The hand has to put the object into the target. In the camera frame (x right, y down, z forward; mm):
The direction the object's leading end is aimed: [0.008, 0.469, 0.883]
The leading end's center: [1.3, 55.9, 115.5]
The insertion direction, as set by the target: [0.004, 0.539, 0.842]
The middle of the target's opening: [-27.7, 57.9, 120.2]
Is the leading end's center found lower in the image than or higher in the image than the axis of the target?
lower
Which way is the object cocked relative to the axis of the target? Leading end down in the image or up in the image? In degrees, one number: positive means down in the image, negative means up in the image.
-5
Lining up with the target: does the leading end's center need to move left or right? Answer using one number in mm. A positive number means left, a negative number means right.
+29
